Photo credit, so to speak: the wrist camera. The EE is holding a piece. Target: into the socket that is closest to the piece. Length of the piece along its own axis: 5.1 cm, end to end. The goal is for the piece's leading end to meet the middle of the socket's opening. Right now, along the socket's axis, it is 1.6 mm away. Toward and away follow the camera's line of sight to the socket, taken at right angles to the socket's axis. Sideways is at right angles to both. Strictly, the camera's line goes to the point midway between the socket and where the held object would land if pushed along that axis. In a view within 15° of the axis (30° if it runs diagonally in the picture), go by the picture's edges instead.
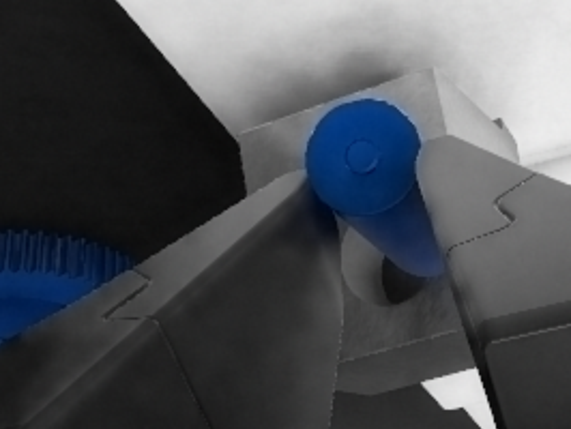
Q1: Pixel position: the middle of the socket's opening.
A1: [387, 253]
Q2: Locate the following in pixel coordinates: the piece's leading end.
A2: [427, 232]
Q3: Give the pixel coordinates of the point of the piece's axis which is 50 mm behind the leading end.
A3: [363, 156]
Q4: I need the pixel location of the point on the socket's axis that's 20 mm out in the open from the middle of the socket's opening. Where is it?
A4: [335, 229]
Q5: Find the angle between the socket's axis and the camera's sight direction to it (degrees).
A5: 25 degrees
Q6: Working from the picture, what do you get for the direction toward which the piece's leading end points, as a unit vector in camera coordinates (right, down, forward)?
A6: [0.14, 0.23, 0.96]
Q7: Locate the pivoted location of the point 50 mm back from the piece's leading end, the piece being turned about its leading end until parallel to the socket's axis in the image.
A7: [281, 151]
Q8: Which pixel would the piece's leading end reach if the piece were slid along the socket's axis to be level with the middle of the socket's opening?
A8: [430, 234]
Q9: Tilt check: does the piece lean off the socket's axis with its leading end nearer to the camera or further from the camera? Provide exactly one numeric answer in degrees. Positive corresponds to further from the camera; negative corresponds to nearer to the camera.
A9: 11
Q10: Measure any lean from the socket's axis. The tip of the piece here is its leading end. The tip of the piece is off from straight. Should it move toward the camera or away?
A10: toward
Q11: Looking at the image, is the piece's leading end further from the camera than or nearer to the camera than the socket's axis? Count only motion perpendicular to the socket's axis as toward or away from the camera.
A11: nearer
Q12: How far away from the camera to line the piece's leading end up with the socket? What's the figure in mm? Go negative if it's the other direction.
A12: 5.4
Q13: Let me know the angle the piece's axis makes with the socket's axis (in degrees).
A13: 12 degrees
